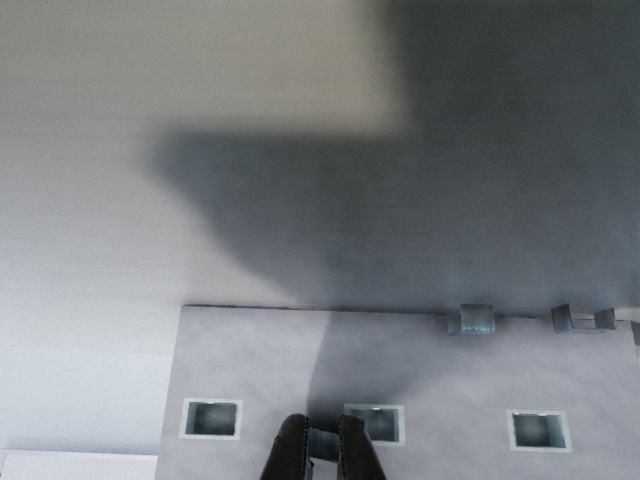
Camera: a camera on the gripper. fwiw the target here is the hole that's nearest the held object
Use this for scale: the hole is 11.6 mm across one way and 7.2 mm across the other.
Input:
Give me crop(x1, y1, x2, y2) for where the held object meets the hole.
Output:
crop(210, 210, 480, 480)
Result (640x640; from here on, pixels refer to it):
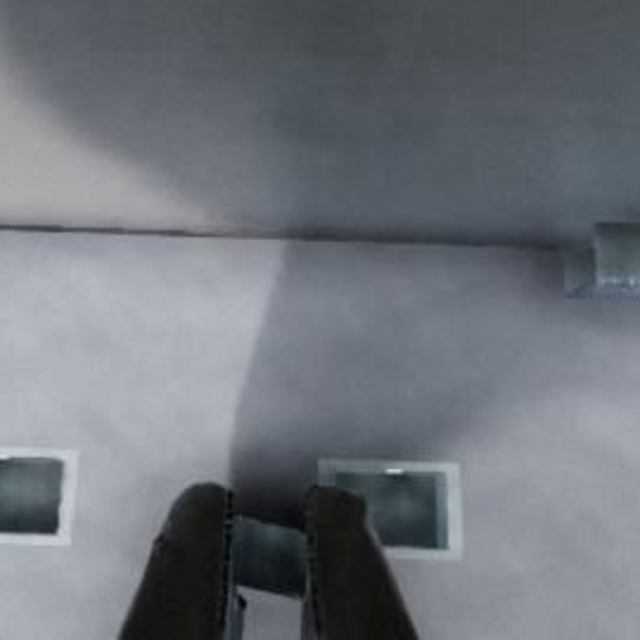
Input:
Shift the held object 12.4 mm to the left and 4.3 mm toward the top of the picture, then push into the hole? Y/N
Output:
No. That move goes the wrong way. Roll the held object 10° anticlockwise, as seen from its tail end. Move the held object 12.4 mm to the right and 4.3 mm toward the top of the picture. Then push it straight in.
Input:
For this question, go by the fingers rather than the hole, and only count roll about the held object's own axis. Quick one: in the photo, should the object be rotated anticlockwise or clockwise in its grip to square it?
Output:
It should be rotated anticlockwise in its grip.
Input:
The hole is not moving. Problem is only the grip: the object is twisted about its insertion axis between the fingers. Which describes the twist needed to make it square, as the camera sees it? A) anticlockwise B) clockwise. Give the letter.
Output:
A
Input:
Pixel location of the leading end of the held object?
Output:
(265, 556)
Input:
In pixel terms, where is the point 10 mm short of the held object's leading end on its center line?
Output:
(266, 560)
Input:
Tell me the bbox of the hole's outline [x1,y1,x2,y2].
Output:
[331, 468, 449, 550]
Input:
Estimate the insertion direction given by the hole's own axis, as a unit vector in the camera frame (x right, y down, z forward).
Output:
[0.00, 0.38, 0.93]
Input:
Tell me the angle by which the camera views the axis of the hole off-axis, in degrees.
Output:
6
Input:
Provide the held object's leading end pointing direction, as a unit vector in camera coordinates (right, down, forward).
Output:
[-0.01, 0.38, 0.92]
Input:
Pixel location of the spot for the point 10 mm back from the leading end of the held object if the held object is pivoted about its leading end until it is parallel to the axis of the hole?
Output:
(265, 561)
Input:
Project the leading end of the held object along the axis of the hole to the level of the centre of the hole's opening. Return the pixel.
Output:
(265, 556)
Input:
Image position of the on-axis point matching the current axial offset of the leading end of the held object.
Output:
(390, 508)
